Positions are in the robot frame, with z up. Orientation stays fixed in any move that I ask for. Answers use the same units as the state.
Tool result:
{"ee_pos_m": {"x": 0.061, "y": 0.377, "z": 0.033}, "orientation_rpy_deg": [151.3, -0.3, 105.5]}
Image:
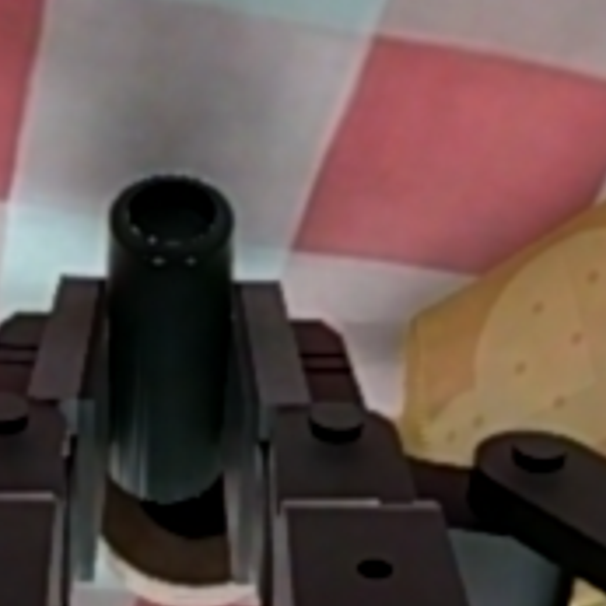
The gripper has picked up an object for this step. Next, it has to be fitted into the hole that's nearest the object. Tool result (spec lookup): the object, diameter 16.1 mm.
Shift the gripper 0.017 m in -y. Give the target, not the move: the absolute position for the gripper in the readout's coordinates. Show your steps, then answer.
Now at {"x": 0.061, "y": 0.377, "z": 0.033}
Move by {"x": 0.000, "y": -0.017, "z": 0.000}
x: 0.061 + 0.000 = 0.061
y: 0.377 - 0.017 = 0.360
z: 0.033 + 0.000 = 0.033
Answer: {"x": 0.061, "y": 0.360, "z": 0.033}
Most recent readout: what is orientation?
[151.3, -0.3, 105.5]
